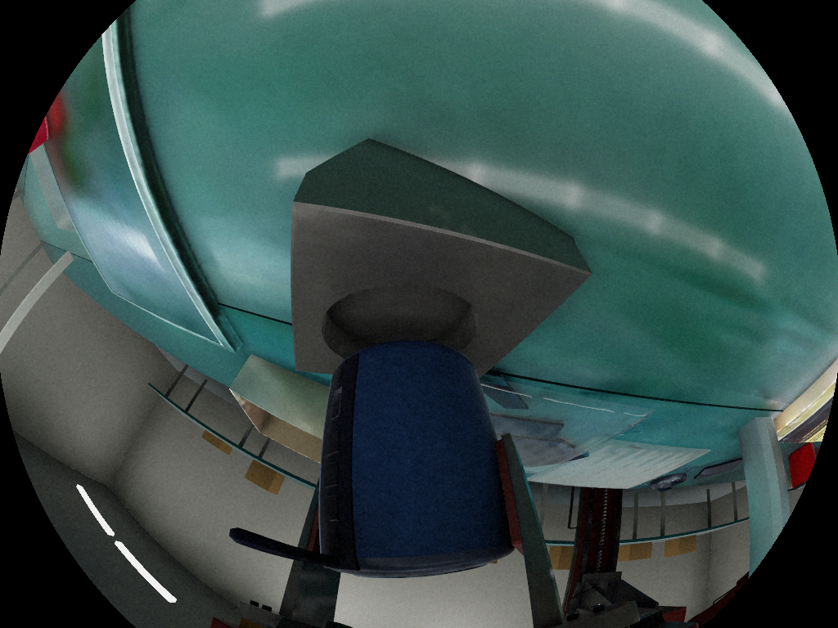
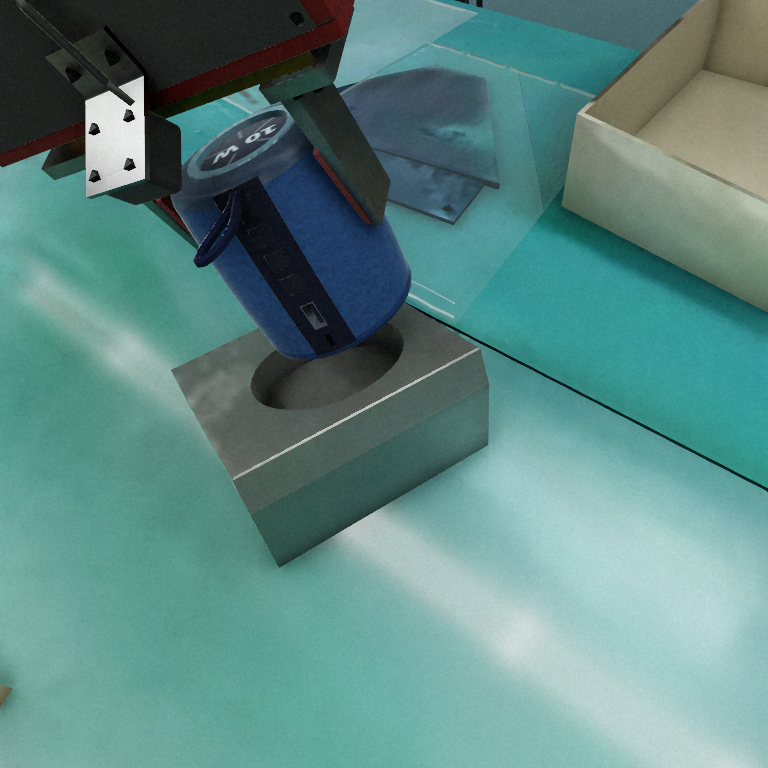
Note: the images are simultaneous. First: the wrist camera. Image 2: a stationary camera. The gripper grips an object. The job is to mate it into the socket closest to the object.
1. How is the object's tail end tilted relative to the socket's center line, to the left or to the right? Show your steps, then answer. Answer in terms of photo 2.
Leading end at x=340, y=305
50 mm back along its center line: x=289, y=219
If it were straight, that would be at x=306, y=207
The difference has a component of 20.5 px to the left
At about 2.29 px/mm, that's 20.5 / 2.29 = 9.0 mm
Its tail end leans asin(9.0 / 50) = 10° that way, so its leading end points to the right
So: Left
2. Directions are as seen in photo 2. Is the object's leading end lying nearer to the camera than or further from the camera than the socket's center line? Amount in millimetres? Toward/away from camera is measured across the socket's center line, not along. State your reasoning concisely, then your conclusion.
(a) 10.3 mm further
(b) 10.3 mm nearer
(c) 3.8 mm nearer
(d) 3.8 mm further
Photo 2: leading end at x=340, y=305, socket at x=326, y=361
Photo 1: leading end at x=404, y=387, socket at x=400, y=335
Let g be the gap along the axis, d the offset away from photo 2's camera, and s the offset to the right in photo 2
s ≈ 15.5 mm
In photo 2 it looks 22.1 mm out along the axis: 0.88 g + 0.47 d - 0.01 s = 22.1
In photo 1 it looks 0.5 mm across the axis (right is positive): 0.85 d - 0.53 s = 0.5
Solving: g = 19.8 mm, d = 10.3 mm
So: a
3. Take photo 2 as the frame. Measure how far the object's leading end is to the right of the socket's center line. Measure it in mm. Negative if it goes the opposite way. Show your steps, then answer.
Leading end at x=340, y=305, socket at x=326, y=361
Gap along the axis ≈ 19.7 mm
Pushed straight in, it lands at x=353, y=340
Its miss has a component of 32.1 px to the right
Scale that way ≈ 2.08 px/mm
Offset = 32.1 / 2.08 = 15.4 mm
So: 15.4
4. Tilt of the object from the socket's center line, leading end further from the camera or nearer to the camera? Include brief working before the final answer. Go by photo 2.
If it were straight, the object would be seen about 66° from end-on
It's seen about 60° from end-on
Its tail end leans 66 - 60 = 6° nearer to the camera, so its leading end points further from the camera
So: Further
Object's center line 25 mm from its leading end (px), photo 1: x=408, y=431
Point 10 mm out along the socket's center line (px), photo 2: x=319, y=343
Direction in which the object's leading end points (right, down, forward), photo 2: [0.41, 0.68, 0.60]
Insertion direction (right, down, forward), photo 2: [0.27, 0.81, 0.52]
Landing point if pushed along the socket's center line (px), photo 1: x=402, y=353
